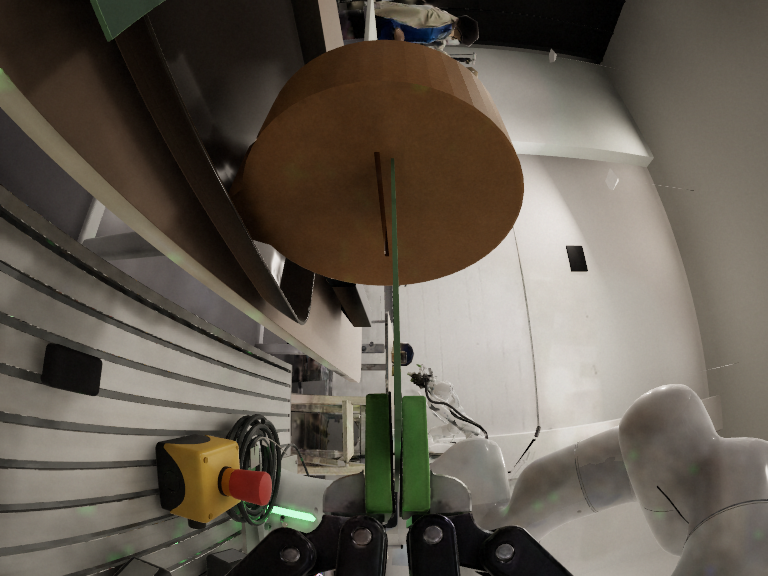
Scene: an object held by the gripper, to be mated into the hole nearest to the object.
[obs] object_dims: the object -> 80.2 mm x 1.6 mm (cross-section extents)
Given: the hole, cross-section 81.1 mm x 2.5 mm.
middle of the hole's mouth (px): (382, 212)
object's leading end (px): (393, 227)
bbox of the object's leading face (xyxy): [390, 158, 395, 282]
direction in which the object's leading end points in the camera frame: [0.01, -0.72, 0.70]
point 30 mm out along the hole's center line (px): (381, 256)
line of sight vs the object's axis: 36 deg
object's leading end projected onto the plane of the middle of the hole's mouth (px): (393, 212)
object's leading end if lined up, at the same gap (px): (382, 227)
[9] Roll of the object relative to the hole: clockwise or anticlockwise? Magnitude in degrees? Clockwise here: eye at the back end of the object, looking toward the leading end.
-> clockwise, 2 deg
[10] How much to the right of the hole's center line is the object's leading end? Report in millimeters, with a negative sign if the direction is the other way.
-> 6
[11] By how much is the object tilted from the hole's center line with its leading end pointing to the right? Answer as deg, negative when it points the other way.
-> 0
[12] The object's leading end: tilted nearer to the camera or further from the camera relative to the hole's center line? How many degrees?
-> further, 13 deg
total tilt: 13 deg
